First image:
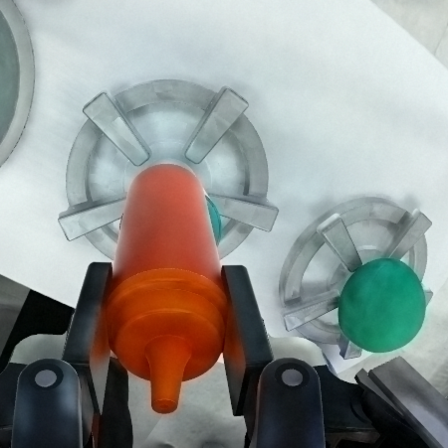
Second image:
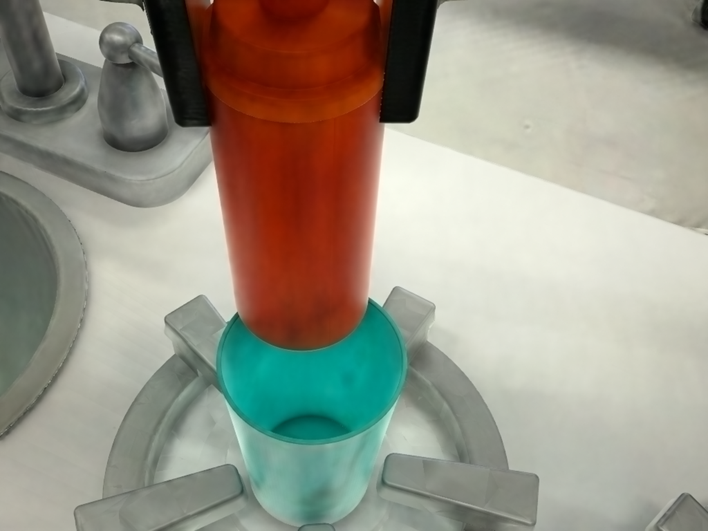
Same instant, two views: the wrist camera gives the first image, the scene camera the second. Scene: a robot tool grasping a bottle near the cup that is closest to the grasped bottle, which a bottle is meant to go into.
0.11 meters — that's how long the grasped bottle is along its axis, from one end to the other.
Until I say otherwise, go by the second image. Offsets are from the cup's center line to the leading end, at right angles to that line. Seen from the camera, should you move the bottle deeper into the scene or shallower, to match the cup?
Shallower
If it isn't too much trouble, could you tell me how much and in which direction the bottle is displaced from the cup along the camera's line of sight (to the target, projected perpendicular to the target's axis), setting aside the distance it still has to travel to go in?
16.7 mm away from the camera
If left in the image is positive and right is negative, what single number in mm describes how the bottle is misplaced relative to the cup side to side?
+2.8 mm
